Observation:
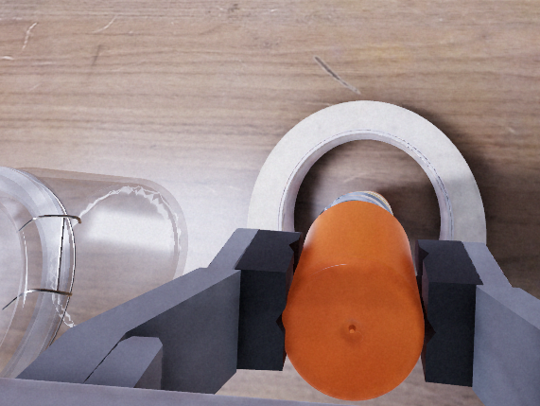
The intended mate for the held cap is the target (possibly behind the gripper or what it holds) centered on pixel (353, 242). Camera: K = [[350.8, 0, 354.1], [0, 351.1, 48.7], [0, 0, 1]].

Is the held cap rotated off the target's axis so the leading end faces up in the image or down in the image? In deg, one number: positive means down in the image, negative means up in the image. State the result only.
-22

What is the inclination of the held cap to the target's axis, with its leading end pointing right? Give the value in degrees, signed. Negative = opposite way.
-2

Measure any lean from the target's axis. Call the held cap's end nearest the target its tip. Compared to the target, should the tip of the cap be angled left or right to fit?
Right.

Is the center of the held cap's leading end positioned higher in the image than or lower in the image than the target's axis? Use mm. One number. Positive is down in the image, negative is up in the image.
1

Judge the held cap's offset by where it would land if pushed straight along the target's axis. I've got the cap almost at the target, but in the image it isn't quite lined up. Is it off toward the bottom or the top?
bottom

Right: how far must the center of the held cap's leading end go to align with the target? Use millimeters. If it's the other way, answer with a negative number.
-2

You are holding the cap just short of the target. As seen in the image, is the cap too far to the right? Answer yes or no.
Yes

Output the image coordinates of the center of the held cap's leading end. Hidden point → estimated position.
x=356, y=253

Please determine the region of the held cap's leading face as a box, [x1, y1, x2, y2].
[304, 200, 410, 306]

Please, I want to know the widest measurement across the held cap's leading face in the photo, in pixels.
108 px

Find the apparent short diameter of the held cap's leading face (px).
104 px

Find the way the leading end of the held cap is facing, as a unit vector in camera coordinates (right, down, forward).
[0.04, 0.00, 1.00]

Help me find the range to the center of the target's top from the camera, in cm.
11.3 cm

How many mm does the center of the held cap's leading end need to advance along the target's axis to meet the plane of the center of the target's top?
Can't tell exactly when looking along the axis: about 7 to 19 mm. A look from the side would settle it.

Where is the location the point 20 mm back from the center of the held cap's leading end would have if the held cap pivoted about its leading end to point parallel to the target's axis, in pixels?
x=349, y=270

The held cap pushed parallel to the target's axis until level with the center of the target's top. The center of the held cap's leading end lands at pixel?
x=360, y=246

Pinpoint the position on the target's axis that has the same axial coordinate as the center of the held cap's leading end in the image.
x=349, y=249
